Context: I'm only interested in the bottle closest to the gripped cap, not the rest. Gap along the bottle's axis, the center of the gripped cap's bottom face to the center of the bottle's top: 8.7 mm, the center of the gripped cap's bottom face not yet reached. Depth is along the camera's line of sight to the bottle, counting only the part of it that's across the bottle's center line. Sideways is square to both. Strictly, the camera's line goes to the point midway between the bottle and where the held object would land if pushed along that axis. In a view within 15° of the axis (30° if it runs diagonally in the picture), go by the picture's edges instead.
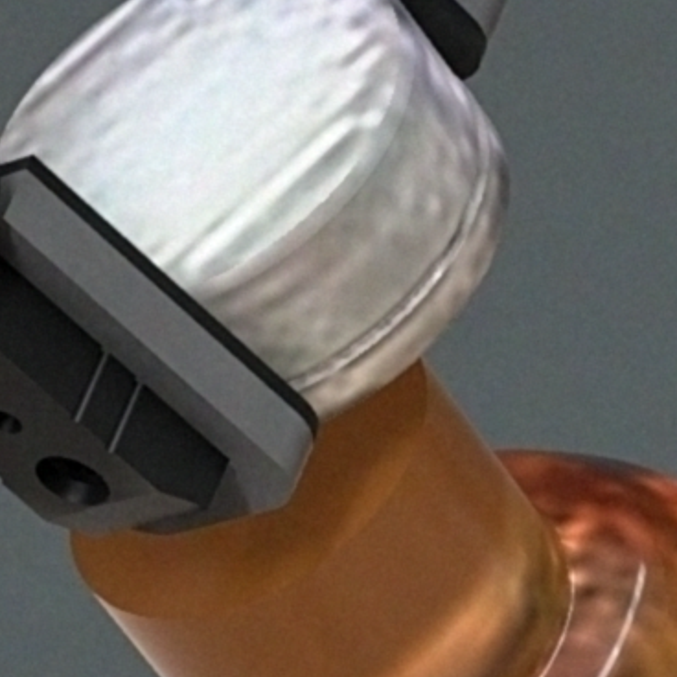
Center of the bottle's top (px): (247, 459)
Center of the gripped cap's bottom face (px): (292, 263)
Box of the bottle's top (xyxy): [69, 304, 427, 620]
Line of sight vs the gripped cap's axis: 51.6°
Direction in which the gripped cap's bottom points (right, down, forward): [0.46, 0.63, 0.62]
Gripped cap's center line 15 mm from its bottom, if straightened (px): (207, 145)

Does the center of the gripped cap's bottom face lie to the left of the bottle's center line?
No

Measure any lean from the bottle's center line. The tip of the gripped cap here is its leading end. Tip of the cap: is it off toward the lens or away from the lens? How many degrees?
Away from the lens, 1.5°

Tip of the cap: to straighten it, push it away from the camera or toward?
Toward

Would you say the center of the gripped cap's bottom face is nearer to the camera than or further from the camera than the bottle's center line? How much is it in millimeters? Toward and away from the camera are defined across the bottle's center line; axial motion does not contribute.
Further, 7 mm
